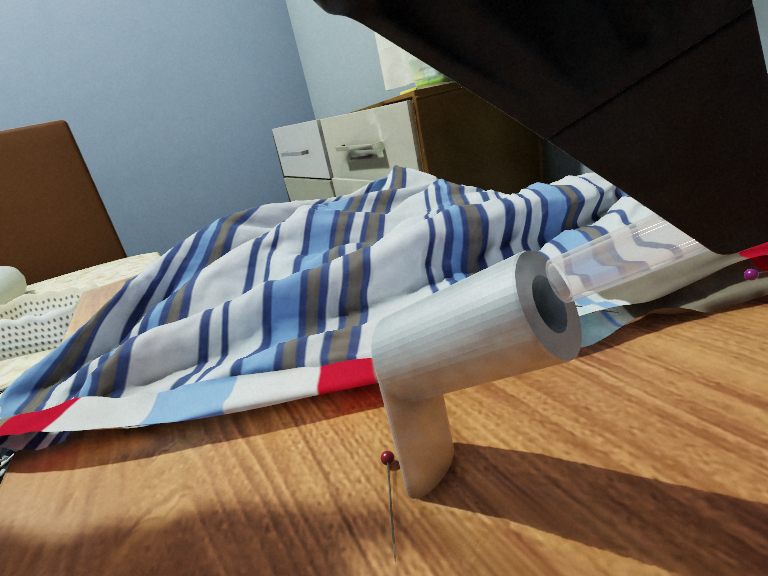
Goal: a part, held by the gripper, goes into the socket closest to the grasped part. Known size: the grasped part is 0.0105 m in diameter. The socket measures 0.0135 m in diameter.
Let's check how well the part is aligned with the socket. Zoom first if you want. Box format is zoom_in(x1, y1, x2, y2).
zoom_in(500, 150, 700, 350)
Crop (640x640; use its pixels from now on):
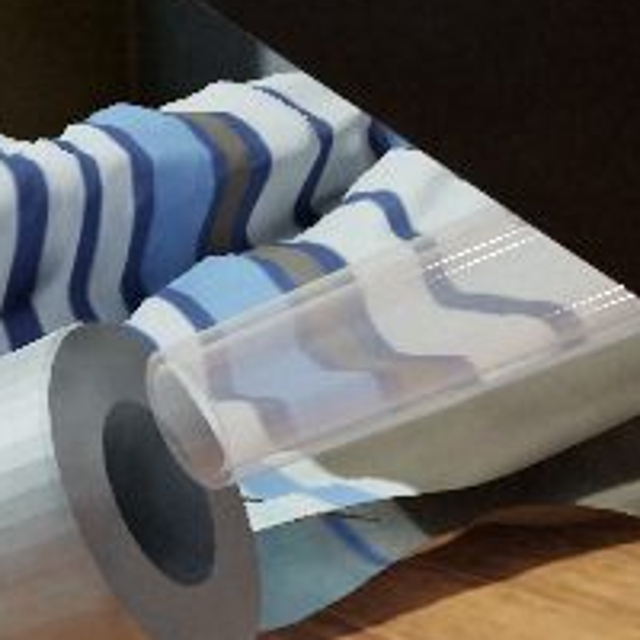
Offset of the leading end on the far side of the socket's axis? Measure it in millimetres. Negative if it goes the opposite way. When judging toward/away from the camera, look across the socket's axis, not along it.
4
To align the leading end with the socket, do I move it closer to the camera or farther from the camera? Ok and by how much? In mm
4 mm closer
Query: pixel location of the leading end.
[189, 419]
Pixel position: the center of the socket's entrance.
[160, 491]
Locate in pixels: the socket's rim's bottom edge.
[201, 584]
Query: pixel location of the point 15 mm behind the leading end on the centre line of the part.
[406, 331]
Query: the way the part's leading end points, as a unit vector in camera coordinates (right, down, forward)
[-0.65, 0.36, 0.67]
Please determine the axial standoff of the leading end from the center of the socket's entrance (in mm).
2
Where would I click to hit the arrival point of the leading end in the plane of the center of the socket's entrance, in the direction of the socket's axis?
[159, 430]
